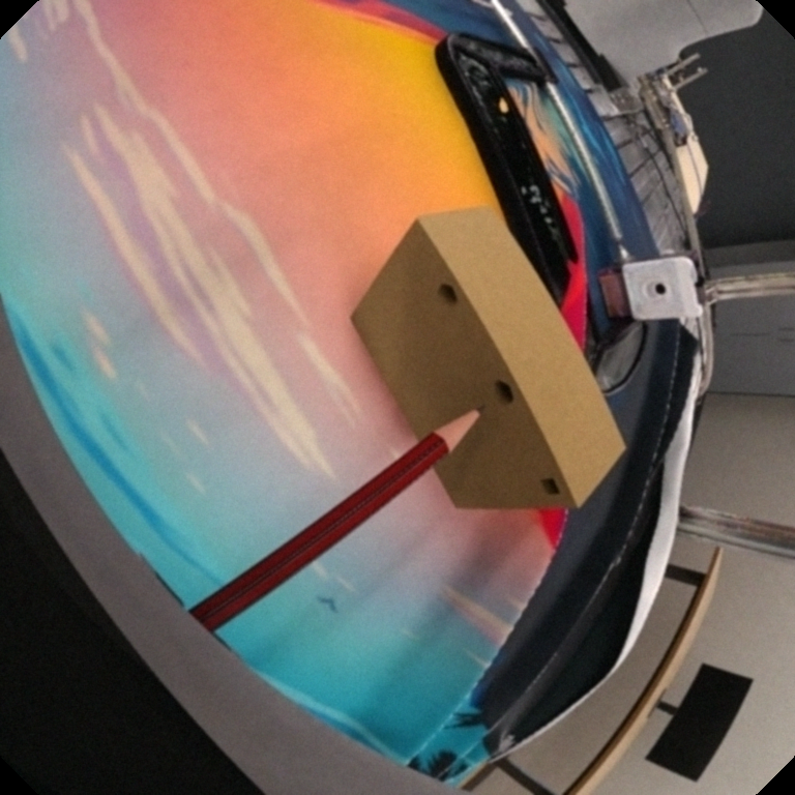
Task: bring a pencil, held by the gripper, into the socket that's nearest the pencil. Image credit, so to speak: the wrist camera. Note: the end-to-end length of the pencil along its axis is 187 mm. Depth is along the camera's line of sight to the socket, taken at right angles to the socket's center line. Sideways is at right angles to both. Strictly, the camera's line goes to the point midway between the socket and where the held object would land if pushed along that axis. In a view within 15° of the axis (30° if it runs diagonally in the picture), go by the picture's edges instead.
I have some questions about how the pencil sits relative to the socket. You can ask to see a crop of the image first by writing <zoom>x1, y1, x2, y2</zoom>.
<zoom>410, 340, 560, 490</zoom>
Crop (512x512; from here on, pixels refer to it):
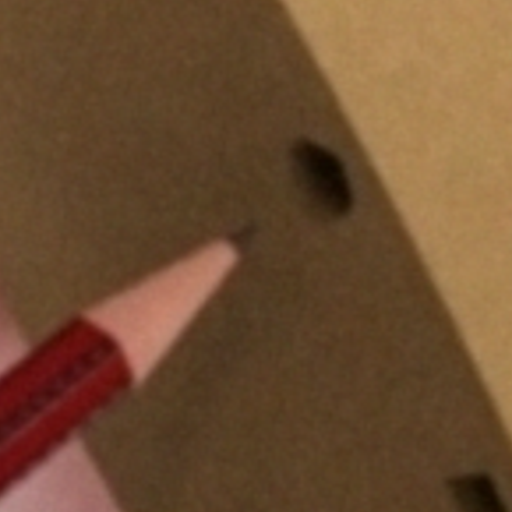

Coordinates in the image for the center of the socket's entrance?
(315, 182)

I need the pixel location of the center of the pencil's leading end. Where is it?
(257, 224)

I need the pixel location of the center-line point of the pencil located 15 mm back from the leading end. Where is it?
(135, 326)

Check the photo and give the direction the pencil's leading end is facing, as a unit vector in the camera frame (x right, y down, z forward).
[0.73, -0.50, 0.46]

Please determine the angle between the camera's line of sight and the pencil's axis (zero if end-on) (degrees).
52°

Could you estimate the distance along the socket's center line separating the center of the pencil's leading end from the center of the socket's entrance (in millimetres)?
5.7 mm

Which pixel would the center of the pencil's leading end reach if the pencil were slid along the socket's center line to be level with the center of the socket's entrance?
(302, 194)

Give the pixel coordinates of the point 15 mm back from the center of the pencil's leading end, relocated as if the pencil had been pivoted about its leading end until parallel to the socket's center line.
(126, 311)

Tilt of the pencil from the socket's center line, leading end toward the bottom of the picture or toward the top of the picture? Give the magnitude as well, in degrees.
Up, 5°

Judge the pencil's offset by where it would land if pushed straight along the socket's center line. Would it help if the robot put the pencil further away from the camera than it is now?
No

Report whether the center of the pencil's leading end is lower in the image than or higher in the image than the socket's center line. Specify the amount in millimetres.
Lower, 0.2 mm
